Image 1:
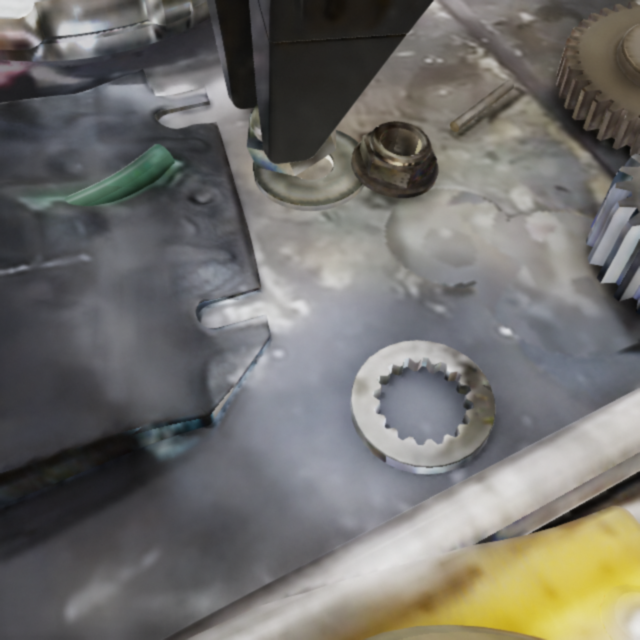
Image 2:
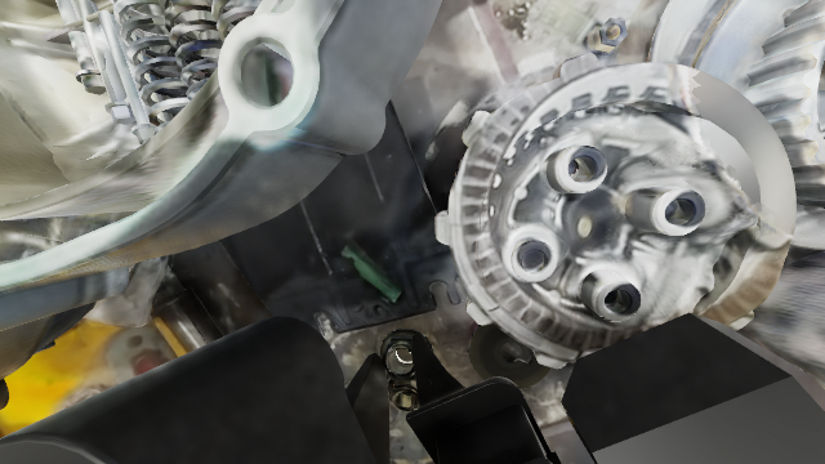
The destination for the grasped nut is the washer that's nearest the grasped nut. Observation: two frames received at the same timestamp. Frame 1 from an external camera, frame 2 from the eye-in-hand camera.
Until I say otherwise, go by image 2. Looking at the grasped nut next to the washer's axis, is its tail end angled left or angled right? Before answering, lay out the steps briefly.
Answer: Leading end at (405, 355)
10 mm back along its center line: (401, 361)
If it were straight, that would be at (402, 367)
The difference has a component of 2.1 px left
At about 2.07 px/mm, that's 2.1 / 2.07 = 1.0 mm
Its tail end leans asin(1.0 / 10) = 6° that way, so its leading end points right
=> Left

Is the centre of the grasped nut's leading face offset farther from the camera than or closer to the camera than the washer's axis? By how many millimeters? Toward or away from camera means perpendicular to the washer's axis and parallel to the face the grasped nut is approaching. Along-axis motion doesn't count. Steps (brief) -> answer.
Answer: Image 2: leading end at (405, 355), washer at (406, 354)
Image 1: leading end at (296, 142), washer at (310, 163)
Let g be the gap along the axis, d the offset away from image 2's camera, and s the offset to the right in image 2
s ≈ -0.5 mm
In image 2 it looks 0.6 mm out along the axis: 0.55 g + 0.84 d = 0.6
In image 1 it looks 5.1 mm out along the axis: 0.74 g - 0.2 d + 0.64 s = 5.1
Solving: g = 6.4 mm, d = -3.5 mm
=> 3.5 mm closer

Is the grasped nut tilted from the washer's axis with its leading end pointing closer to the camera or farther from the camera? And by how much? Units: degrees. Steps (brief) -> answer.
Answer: Leading end at (405, 355)
10 mm back along its center line: (401, 361)
If it were straight, that would be at (402, 367)
The difference has a component of 4.6 px closer to the camera
At about 1.84 px/mm, that's 4.6 / 1.84 = 2.5 mm
Its tail end leans asin(2.5 / 10) = 14° that way, so its leading end points farther from the camera
=> 14° farther
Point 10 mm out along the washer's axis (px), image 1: (310, 131)
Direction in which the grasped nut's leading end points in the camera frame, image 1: [0.28, 0.54, 0.80]
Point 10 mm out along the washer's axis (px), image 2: (403, 365)
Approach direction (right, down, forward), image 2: [0.13, -0.18, 0.98]
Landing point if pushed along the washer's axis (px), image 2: (407, 348)
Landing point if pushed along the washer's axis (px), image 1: (297, 162)
